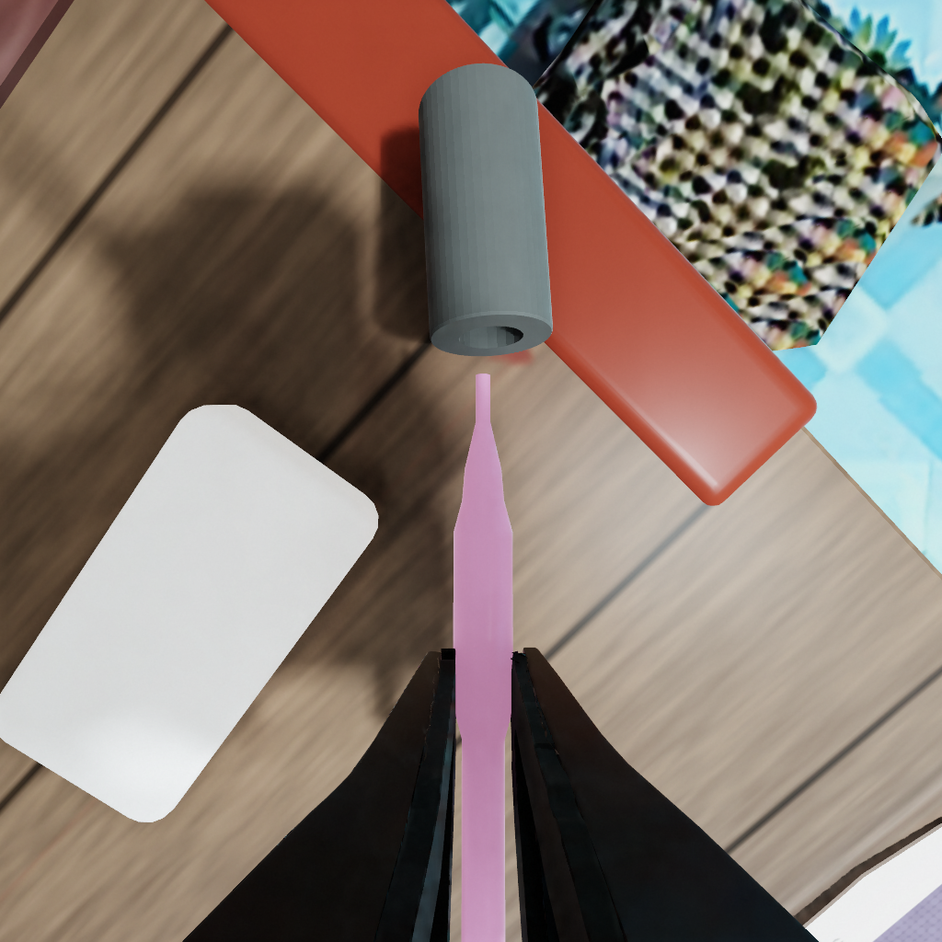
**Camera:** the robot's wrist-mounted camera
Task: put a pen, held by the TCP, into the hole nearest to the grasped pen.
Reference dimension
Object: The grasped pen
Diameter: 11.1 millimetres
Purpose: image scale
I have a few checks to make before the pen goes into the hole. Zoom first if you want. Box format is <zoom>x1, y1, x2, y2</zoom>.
<zoom>320, 210, 630, 520</zoom>
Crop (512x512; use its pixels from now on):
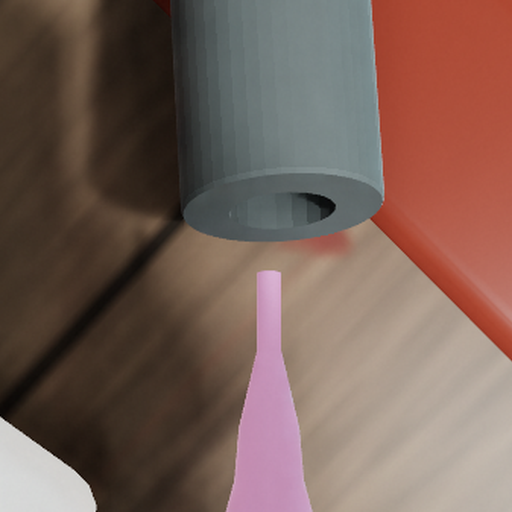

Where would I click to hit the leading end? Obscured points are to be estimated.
(269, 273)

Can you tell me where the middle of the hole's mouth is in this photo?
(282, 211)

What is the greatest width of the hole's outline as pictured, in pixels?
106

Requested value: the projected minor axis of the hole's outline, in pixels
36

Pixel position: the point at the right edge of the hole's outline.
(336, 207)

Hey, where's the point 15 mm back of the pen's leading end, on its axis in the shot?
(269, 401)

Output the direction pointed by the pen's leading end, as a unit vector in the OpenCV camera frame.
[0.00, -1.00, 0.05]

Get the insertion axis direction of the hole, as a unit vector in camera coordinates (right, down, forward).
[-0.06, -1.00, 0.07]

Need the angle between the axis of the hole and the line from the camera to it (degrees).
71

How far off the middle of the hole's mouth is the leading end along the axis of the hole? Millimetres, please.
8.9 mm

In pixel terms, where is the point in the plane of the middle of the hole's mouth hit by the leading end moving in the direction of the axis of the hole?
(264, 199)

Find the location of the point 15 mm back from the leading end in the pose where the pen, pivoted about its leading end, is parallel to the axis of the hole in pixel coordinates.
(276, 401)

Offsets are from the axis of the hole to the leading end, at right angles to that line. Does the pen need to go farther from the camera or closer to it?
Farther from the camera, by 4.8 mm.

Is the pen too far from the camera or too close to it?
Too close to the camera, by 4.8 mm.
